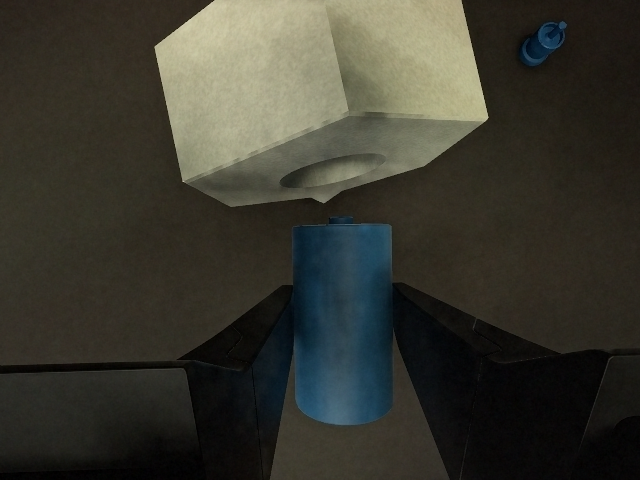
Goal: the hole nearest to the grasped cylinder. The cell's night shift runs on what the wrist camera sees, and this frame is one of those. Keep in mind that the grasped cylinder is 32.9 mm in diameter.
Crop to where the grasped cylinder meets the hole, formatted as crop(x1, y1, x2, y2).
crop(180, 130, 510, 460)
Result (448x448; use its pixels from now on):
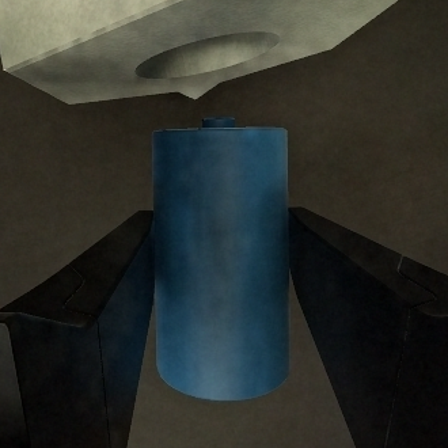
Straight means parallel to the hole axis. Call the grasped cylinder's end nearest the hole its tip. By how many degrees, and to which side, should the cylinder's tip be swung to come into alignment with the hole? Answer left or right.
11 degrees, left
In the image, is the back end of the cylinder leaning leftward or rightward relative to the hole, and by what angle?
Leftward, 11°
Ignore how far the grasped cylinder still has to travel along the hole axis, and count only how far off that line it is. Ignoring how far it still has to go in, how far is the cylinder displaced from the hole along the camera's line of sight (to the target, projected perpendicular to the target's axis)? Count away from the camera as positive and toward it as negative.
+5.9 mm
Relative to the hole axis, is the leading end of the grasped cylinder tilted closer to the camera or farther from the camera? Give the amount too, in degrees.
closer, 2°
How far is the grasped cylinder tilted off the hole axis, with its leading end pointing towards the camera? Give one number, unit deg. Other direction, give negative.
2
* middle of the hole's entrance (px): (207, 58)
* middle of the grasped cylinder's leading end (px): (218, 118)
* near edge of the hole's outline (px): (203, 39)
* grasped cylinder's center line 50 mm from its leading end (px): (222, 319)
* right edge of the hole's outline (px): (280, 40)
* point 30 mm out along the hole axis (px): (234, 183)
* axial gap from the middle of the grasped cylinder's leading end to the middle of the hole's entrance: 13.8 mm
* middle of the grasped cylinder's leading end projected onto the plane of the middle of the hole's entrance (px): (206, 63)
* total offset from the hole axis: 5.9 mm
